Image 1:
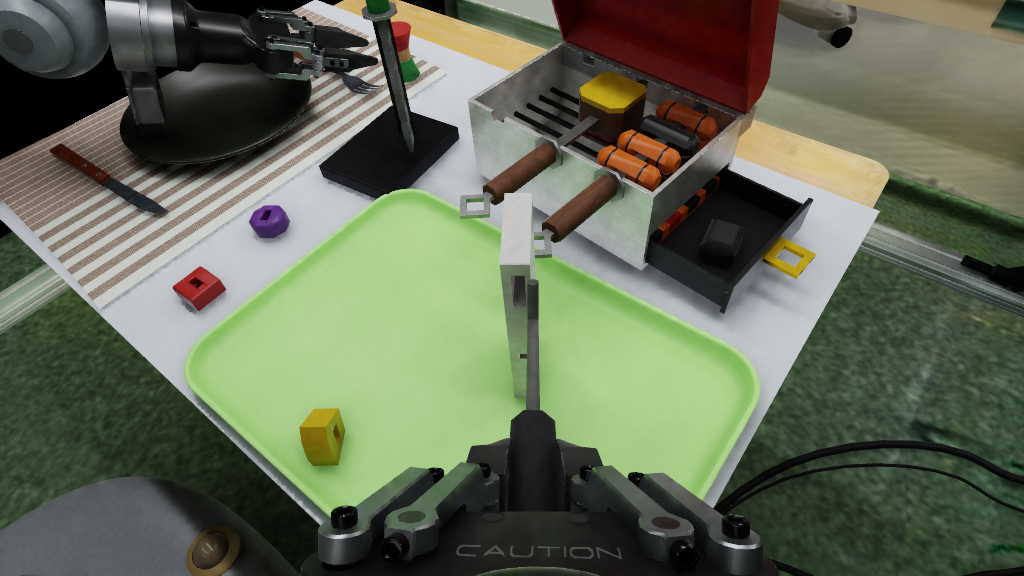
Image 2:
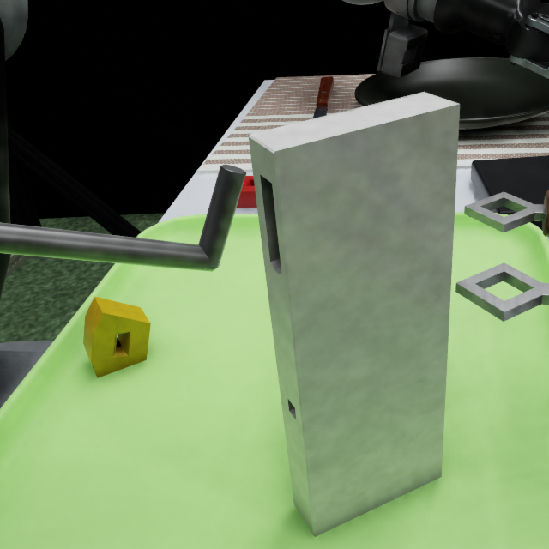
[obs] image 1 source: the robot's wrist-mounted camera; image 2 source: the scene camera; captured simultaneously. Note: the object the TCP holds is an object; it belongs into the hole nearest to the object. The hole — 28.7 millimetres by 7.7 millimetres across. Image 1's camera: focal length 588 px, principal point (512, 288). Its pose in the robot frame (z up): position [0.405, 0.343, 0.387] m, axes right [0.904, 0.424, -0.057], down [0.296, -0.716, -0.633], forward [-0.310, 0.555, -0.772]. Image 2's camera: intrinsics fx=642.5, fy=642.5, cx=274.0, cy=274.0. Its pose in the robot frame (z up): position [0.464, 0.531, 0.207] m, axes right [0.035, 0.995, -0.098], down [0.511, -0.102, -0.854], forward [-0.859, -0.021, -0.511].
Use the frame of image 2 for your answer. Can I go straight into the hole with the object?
No. Swing the object's tail end 20.8 degrees toward the bottom of the picture and 13.5 degrees away from the viewer, pivoting on its leading end. Shift the object 4.5 mm toward the bottom of the picture and 12.0 mm away from the viewer. Then guide it straight in.
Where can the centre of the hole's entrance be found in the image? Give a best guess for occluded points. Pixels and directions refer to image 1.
(518, 292)
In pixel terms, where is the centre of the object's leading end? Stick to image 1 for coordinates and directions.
(533, 301)
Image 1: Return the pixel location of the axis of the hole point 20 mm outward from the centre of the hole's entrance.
(517, 320)
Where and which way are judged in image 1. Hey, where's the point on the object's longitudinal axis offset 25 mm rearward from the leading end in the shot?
(532, 324)
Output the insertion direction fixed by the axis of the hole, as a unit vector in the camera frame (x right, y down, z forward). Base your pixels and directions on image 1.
[0.04, -0.77, 0.63]
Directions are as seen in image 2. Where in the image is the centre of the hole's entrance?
(271, 227)
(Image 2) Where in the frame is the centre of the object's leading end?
(229, 221)
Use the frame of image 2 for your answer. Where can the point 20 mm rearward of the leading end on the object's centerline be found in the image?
(153, 211)
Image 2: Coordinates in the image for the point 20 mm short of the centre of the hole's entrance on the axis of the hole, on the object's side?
(203, 247)
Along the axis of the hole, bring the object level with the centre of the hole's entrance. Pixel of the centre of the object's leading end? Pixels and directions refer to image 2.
(281, 206)
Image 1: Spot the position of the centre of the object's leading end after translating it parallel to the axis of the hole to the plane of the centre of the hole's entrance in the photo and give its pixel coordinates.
(533, 281)
